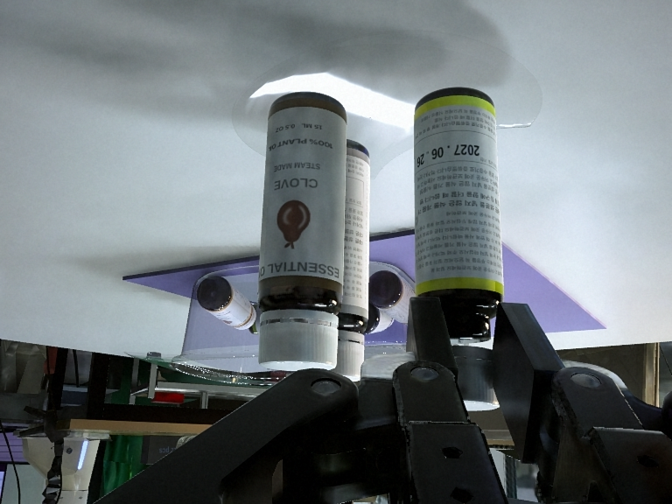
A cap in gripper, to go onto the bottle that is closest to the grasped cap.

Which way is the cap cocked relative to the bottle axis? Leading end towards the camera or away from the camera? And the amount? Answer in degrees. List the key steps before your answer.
If it were straight, the cap would be seen about 82° from end-on
It's seen about 79° from end-on
Its tail end leans 82 - 79 = 3° towards the camera, so its leading end points away from the camera
=> Away, 3°
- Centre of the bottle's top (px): [460, 339]
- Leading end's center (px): [458, 353]
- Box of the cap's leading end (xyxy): [418, 345, 500, 360]
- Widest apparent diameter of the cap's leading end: 82 px
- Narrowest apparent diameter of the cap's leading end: 16 px
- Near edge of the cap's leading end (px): [458, 345]
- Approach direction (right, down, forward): [0.03, -0.96, 0.29]
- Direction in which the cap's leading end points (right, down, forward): [0.06, -0.94, 0.33]
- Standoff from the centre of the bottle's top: 3.8 mm
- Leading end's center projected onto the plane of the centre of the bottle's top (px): [458, 339]
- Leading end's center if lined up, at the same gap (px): [460, 353]
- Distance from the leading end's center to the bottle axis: 0.6 mm
